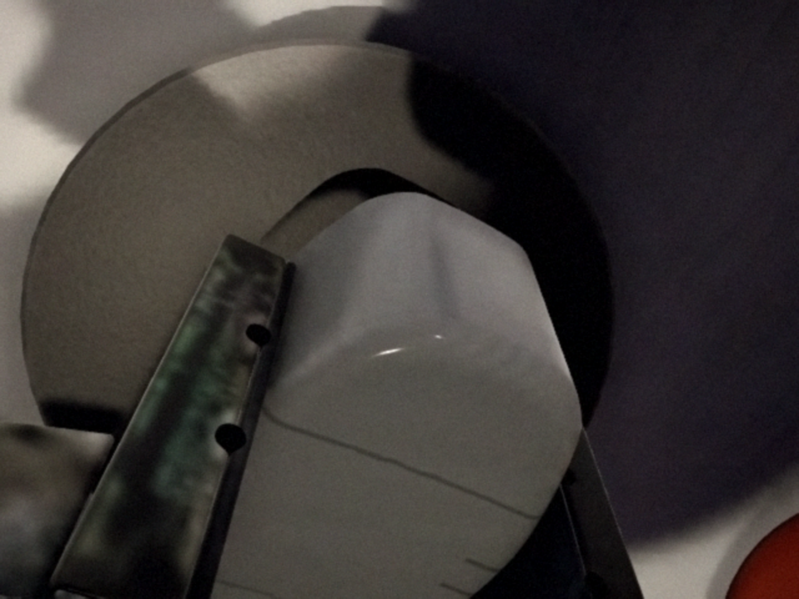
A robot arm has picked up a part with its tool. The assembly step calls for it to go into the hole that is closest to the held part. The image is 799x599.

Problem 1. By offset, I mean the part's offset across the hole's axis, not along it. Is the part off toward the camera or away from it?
toward
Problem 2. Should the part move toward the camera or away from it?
away
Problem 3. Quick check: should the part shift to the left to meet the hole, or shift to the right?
It should shift to the left.
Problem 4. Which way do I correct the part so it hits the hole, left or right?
left
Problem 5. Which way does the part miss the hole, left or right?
right
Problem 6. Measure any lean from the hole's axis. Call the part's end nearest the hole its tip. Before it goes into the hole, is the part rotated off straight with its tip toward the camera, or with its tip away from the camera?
It's rotated with its tip toward the camera.
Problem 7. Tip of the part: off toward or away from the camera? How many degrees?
Toward, 15°
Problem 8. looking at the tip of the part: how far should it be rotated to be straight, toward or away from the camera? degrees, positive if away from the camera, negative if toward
+15°
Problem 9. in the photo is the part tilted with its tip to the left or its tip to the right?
right
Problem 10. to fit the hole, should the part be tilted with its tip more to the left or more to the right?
left
